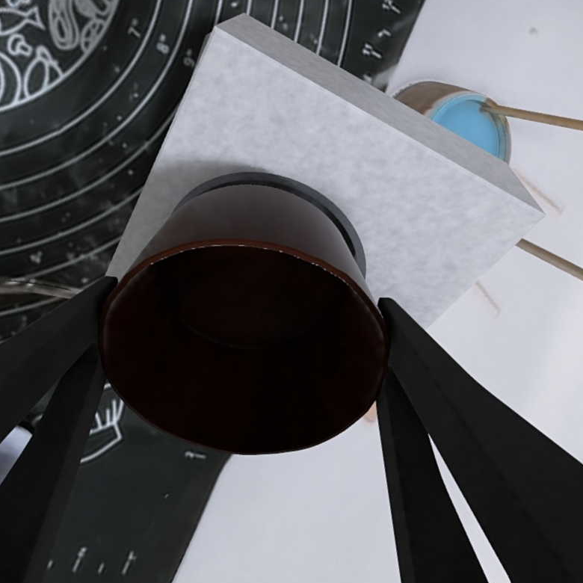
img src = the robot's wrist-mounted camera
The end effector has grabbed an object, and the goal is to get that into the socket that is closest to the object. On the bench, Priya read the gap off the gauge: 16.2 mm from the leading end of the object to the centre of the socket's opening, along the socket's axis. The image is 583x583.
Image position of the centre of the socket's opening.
x=260, y=264
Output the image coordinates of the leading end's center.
x=250, y=271
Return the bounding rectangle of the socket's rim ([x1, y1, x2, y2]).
[171, 179, 357, 336]
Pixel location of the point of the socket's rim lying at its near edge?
x=286, y=185
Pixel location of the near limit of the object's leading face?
x=277, y=186
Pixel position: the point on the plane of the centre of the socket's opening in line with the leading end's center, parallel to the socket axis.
x=261, y=239
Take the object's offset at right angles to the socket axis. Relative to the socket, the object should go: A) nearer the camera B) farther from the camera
B
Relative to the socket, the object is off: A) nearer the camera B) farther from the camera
A
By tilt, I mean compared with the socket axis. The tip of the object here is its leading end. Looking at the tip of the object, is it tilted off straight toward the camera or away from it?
Away
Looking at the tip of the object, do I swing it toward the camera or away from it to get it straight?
Toward
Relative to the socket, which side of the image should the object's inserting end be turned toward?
Right
